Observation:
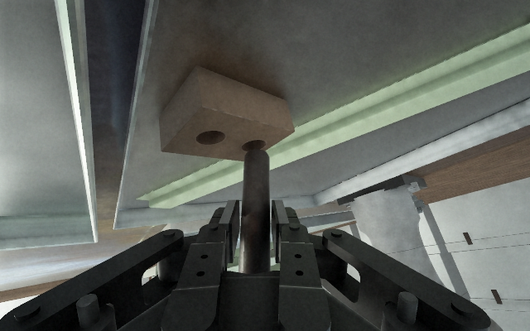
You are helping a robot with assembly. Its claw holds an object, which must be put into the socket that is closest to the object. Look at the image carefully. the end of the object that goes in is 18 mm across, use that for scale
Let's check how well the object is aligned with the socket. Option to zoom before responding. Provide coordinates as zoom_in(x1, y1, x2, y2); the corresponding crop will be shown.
zoom_in(180, 110, 350, 280)
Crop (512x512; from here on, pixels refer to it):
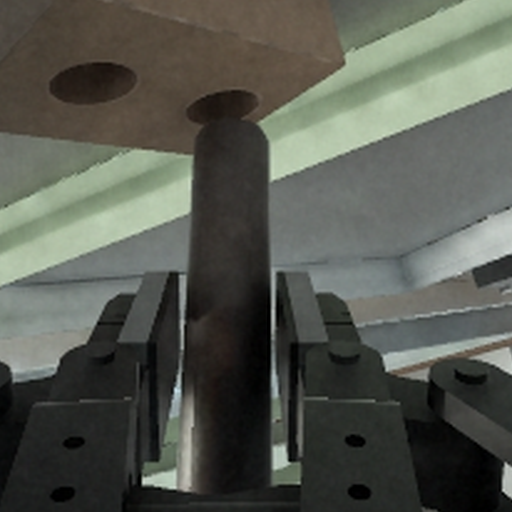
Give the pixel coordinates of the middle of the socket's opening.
[222, 108]
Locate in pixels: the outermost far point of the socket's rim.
[225, 122]
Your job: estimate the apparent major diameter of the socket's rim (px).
75
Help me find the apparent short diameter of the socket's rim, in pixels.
31
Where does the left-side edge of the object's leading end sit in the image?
[197, 133]
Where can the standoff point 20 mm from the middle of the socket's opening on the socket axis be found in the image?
[238, 182]
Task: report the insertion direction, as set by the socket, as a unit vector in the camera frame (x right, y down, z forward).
[-0.20, -0.92, 0.33]
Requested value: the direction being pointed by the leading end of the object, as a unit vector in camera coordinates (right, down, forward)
[0.01, -0.92, 0.40]
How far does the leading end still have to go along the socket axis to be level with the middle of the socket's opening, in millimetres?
10.7 mm
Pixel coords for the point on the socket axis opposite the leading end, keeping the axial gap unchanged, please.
[230, 147]
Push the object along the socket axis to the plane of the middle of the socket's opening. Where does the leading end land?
[223, 92]
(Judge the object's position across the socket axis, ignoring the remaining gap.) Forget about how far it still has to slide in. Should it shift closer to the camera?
No
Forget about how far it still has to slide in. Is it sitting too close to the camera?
Yes
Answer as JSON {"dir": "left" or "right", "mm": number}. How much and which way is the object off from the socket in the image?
{"dir": "right", "mm": 1.0}
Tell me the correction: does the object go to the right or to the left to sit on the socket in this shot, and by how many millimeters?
To the left, 1.0 millimeters
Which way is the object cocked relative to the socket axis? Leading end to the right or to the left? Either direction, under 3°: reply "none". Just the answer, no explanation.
Right
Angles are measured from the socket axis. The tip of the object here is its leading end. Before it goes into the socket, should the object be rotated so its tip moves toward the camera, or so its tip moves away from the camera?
It should be rotated so its tip moves toward the camera.
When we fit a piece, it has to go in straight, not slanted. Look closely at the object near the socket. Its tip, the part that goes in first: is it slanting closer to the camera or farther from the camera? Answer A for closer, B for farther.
B
